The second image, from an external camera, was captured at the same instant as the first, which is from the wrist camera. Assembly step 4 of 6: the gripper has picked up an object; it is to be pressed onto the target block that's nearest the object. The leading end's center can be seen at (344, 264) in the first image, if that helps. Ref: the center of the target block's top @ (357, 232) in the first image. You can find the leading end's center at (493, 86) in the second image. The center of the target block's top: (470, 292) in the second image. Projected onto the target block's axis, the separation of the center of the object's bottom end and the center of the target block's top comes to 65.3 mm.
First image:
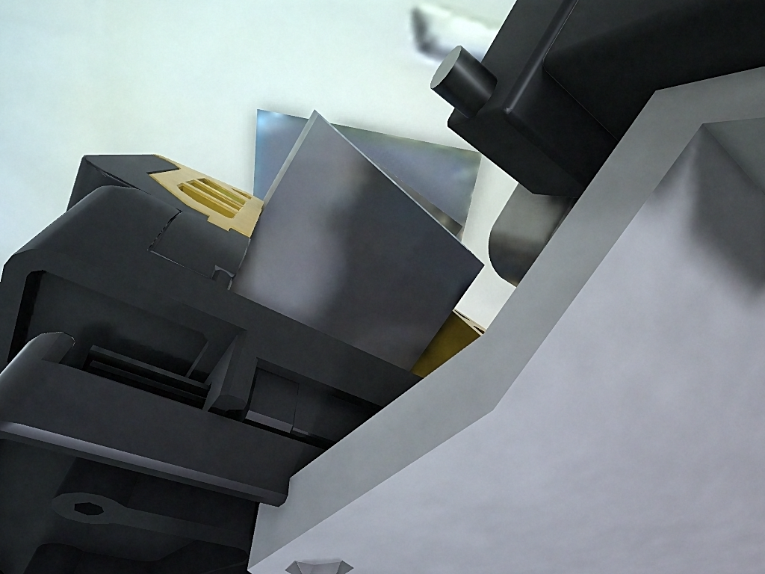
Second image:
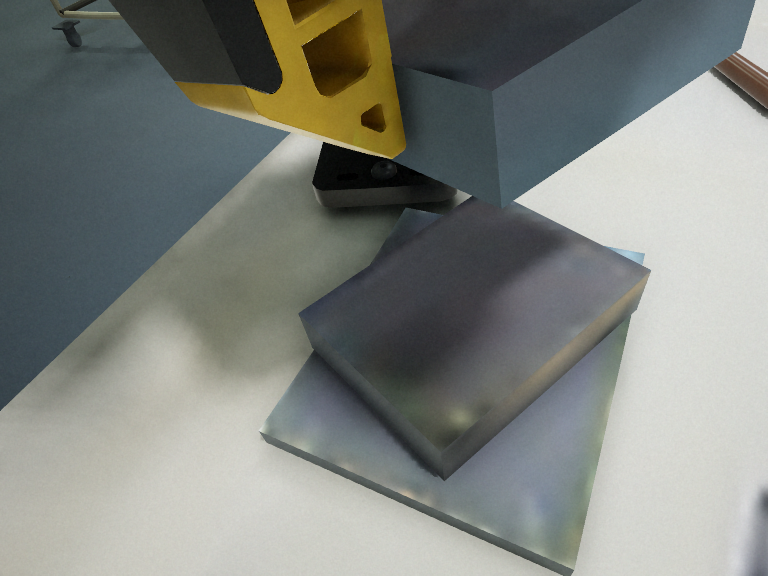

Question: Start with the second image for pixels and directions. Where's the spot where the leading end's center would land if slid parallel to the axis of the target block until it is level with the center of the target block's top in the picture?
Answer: (487, 275)
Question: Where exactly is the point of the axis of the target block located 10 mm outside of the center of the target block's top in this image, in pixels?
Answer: (470, 270)
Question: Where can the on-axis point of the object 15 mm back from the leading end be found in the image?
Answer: (488, 22)
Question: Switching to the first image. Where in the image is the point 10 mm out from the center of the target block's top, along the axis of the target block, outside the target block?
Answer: (358, 237)
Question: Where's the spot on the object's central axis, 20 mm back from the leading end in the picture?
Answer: (351, 289)
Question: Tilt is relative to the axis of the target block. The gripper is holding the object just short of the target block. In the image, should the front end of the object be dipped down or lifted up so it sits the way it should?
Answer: down
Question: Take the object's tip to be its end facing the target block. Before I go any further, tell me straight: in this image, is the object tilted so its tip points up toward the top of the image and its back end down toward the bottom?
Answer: Yes
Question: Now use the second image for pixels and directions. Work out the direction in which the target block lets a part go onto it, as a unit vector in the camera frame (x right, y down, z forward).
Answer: [0.13, 0.67, 0.73]
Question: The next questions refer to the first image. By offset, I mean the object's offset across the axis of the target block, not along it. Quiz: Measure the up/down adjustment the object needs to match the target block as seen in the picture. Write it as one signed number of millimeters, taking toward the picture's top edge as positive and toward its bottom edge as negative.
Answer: -4.3 mm
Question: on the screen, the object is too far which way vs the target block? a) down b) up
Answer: b
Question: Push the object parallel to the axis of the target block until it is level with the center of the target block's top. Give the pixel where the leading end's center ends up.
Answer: (340, 224)
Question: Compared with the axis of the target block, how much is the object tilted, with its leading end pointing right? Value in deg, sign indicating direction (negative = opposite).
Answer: -4
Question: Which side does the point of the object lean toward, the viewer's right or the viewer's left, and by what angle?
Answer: The viewer's left, 4°
